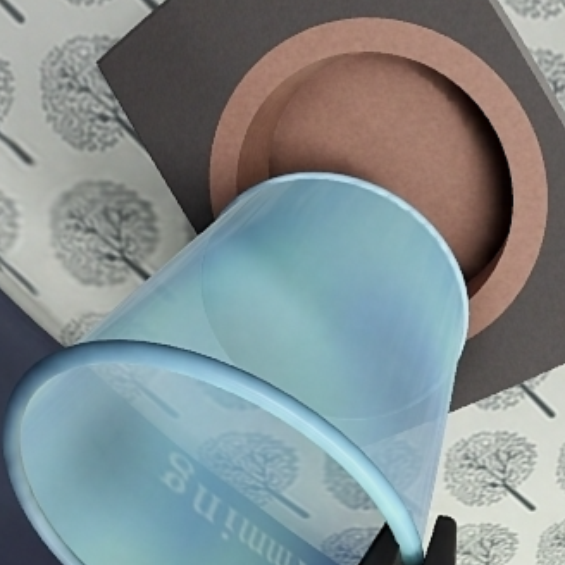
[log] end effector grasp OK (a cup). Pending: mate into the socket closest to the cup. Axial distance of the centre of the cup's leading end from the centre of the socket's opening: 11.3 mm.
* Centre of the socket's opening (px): (367, 198)
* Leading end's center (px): (328, 304)
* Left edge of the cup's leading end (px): (202, 292)
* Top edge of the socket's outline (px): (367, 51)
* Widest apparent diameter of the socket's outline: 287 px
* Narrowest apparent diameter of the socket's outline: 268 px
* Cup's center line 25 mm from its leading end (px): (303, 348)
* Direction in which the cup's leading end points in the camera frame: [0.24, -0.40, 0.88]
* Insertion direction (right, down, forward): [0.29, -0.29, 0.91]
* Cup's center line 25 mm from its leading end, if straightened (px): (298, 338)
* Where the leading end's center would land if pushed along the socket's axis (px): (340, 291)
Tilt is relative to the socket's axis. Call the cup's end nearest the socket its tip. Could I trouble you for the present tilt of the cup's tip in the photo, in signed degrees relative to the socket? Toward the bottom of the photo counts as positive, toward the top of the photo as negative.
-7°
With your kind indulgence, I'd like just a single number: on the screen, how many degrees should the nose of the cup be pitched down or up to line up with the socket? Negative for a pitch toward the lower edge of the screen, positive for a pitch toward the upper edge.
-7°
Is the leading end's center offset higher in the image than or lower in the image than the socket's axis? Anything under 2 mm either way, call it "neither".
Lower
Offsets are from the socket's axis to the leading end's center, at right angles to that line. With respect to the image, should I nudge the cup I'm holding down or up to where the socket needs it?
up
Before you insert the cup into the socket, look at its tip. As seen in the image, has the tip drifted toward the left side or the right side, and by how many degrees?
The left side, 3 degrees
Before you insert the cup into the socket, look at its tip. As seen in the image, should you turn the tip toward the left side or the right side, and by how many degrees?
The right side, 3 degrees
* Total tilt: 7°
